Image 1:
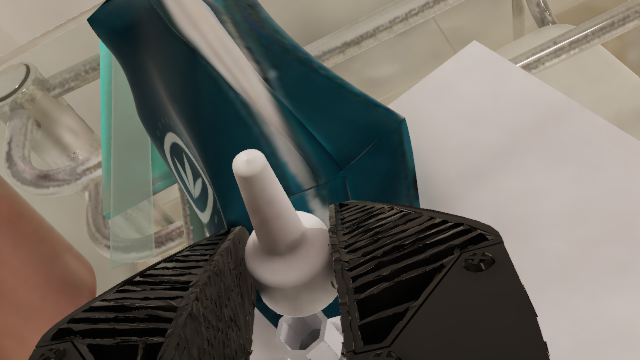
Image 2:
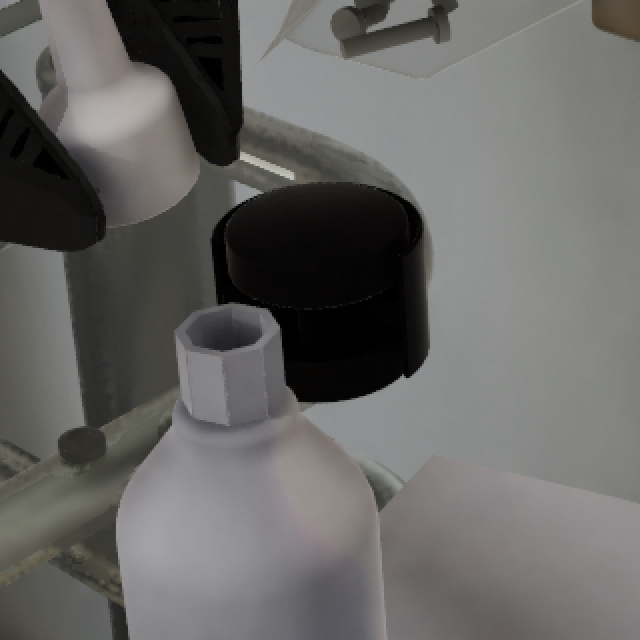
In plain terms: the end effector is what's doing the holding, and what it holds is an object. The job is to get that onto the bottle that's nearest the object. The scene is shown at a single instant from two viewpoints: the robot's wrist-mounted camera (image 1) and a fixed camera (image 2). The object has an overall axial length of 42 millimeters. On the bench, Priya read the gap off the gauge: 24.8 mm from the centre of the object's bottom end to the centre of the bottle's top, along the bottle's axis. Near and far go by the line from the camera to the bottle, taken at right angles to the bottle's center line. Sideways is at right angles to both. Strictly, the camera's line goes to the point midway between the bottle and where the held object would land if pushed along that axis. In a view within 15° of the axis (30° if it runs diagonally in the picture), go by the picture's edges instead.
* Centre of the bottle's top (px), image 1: (301, 329)
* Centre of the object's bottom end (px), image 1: (302, 279)
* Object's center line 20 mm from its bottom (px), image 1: (279, 229)
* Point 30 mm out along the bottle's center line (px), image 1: (247, 271)
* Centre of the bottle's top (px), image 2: (226, 329)
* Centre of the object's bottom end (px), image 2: (131, 189)
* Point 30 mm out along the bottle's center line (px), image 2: (207, 135)
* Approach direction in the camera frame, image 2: [0.11, 0.83, 0.55]
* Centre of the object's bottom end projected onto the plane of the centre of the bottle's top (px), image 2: (150, 348)
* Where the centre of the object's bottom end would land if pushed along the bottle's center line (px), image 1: (341, 327)

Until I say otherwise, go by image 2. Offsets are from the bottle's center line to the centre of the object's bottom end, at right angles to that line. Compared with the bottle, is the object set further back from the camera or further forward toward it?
Further forward

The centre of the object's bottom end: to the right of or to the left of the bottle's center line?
Left

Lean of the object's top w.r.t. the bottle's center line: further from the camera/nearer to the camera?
Nearer

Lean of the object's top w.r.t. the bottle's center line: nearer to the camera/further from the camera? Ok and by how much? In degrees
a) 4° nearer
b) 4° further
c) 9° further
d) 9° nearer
a

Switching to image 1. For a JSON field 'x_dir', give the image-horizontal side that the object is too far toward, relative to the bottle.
right

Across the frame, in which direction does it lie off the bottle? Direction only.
right
